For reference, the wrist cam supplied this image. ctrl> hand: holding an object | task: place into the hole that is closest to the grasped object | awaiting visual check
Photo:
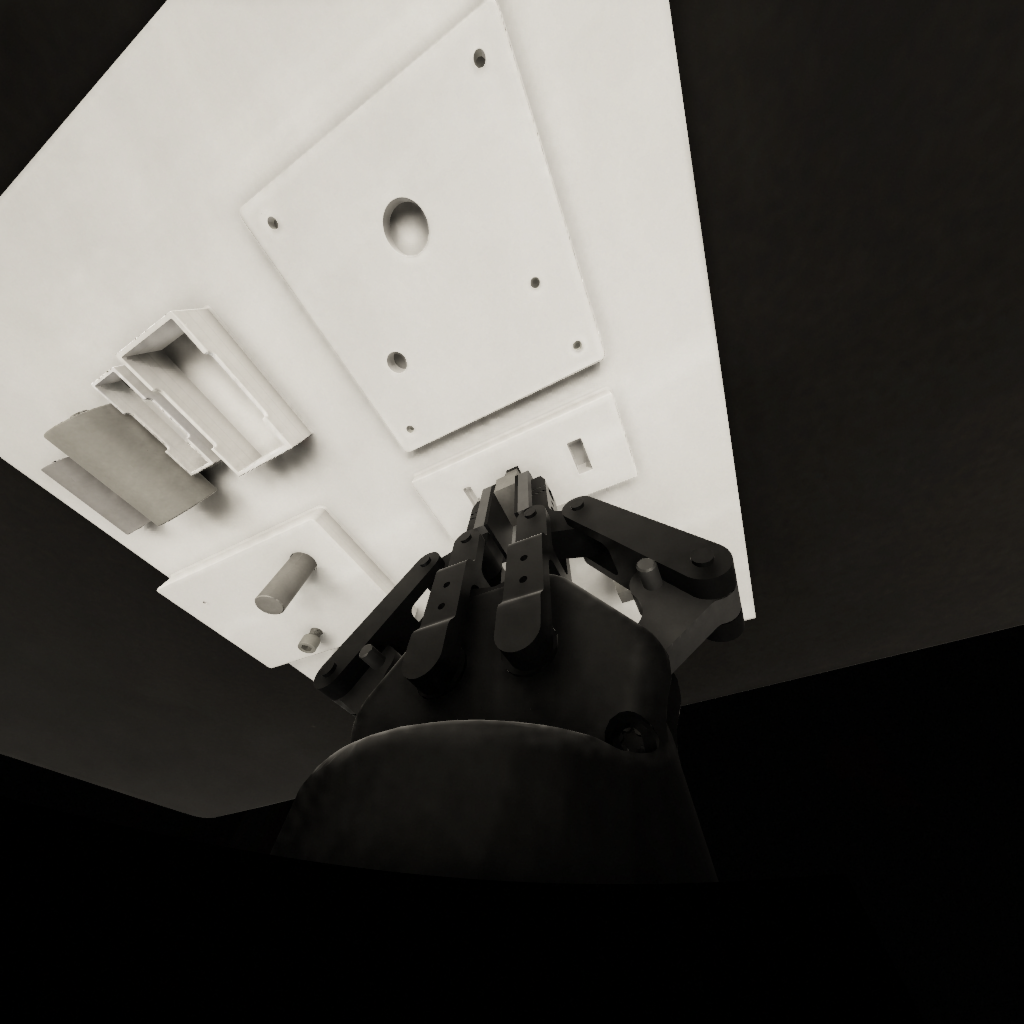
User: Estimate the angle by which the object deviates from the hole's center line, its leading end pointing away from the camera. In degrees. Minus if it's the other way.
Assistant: 5
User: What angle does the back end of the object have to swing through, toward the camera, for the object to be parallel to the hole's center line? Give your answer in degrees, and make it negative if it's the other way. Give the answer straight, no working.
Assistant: -5
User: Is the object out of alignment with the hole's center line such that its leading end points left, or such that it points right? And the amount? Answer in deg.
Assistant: right, 3°
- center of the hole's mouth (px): (516, 483)
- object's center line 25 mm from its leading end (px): (513, 504)
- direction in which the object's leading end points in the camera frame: [0.08, -0.48, 0.87]
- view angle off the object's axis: 25°
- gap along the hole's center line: 1.2 mm
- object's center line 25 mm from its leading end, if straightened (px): (516, 508)
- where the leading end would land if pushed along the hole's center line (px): (517, 482)
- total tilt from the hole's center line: 5°
